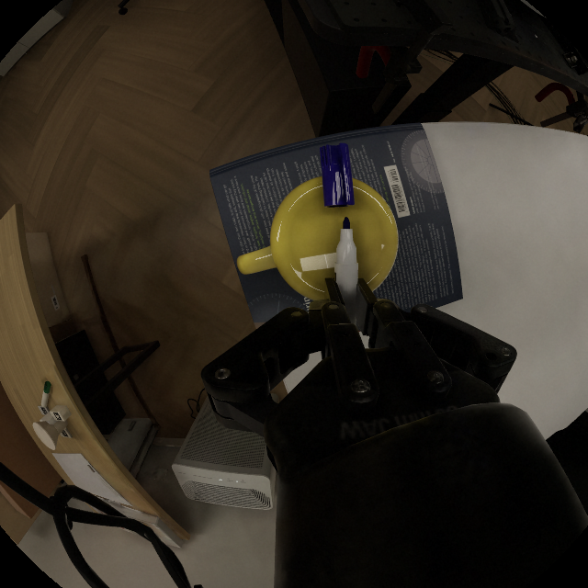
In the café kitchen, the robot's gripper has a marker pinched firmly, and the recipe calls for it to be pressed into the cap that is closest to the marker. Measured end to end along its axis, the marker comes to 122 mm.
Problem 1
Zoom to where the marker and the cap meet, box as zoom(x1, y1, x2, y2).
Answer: zoom(300, 170, 400, 270)
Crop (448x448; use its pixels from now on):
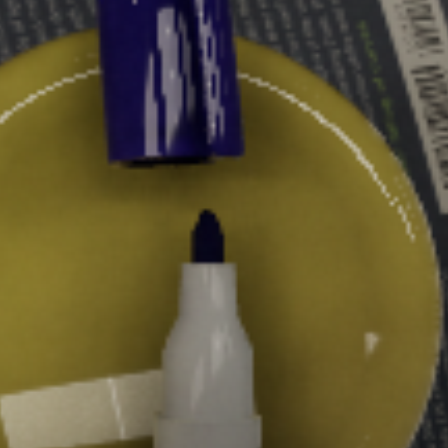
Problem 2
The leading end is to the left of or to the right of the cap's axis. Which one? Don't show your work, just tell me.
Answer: Right
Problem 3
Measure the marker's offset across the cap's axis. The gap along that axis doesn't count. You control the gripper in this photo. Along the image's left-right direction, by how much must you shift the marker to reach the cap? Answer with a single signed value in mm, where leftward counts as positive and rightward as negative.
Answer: +5 mm
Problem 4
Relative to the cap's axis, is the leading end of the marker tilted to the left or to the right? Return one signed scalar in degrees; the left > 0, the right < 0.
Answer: -3.2
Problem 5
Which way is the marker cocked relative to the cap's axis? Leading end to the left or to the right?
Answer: Right
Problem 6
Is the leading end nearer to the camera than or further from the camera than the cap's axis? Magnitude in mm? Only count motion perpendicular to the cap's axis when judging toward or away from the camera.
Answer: Unclear from this view: somewhere between 20 mm nearer and 7 mm further. A closer look or another angle would help.
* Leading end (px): (207, 209)
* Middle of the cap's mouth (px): (165, 162)
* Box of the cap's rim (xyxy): [116, 157, 214, 166]
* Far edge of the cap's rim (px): (166, 166)
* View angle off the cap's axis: 85.2 degrees
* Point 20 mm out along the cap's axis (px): (175, 307)
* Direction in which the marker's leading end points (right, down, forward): [-0.02, -0.97, -0.25]
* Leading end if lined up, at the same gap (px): (169, 210)
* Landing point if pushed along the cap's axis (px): (204, 160)
